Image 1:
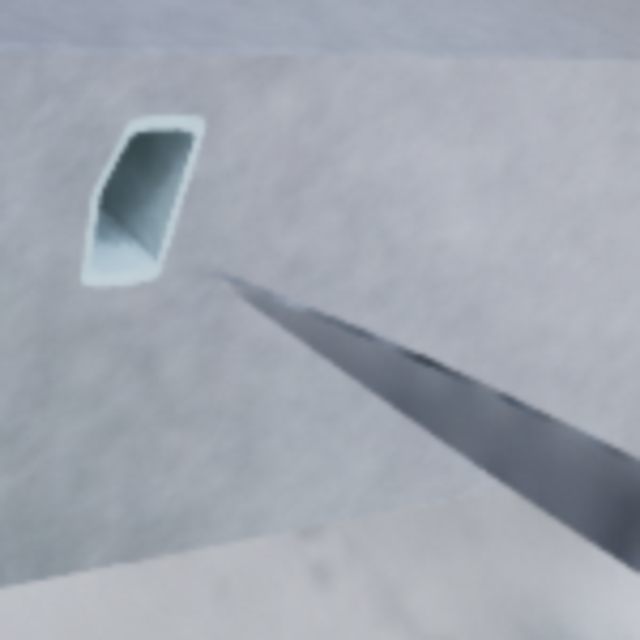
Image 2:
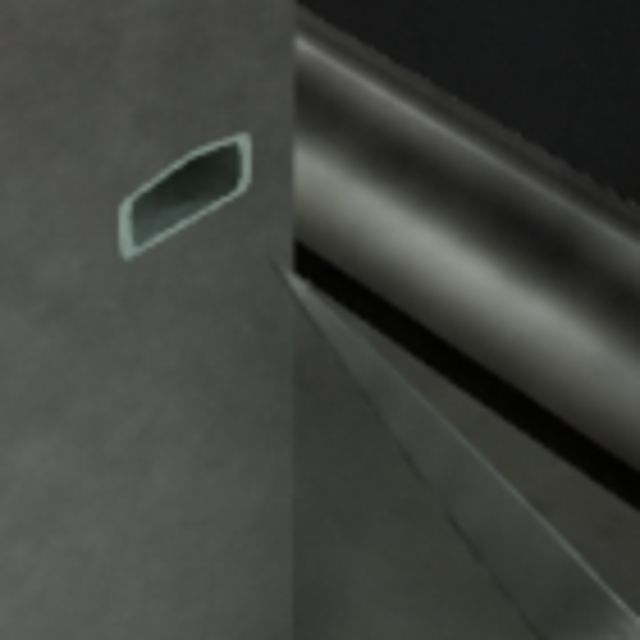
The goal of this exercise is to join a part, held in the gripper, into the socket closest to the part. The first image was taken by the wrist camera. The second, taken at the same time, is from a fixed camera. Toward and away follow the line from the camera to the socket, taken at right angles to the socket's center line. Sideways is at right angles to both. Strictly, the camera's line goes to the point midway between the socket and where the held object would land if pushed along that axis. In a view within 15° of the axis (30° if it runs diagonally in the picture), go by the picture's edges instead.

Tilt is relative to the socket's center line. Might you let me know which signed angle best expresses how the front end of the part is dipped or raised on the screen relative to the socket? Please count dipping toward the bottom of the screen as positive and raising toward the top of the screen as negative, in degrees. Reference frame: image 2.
-11°
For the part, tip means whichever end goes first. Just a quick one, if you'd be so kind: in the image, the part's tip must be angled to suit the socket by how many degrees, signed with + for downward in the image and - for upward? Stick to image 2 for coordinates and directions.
+11°
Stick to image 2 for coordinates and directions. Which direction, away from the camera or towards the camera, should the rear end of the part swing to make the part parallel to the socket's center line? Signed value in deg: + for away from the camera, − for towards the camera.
-16
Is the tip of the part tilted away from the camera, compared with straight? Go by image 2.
No
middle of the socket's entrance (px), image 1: [137, 201]
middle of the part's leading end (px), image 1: [213, 271]
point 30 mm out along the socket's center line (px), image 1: [452, 499]
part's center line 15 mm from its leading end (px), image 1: [440, 399]
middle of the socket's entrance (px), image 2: [186, 190]
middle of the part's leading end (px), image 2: [266, 255]
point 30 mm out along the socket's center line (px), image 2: [541, 453]
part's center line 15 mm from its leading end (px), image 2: [428, 440]
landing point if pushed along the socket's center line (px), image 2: [184, 194]
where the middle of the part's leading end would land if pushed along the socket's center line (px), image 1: [141, 204]
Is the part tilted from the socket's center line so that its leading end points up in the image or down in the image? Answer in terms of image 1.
down
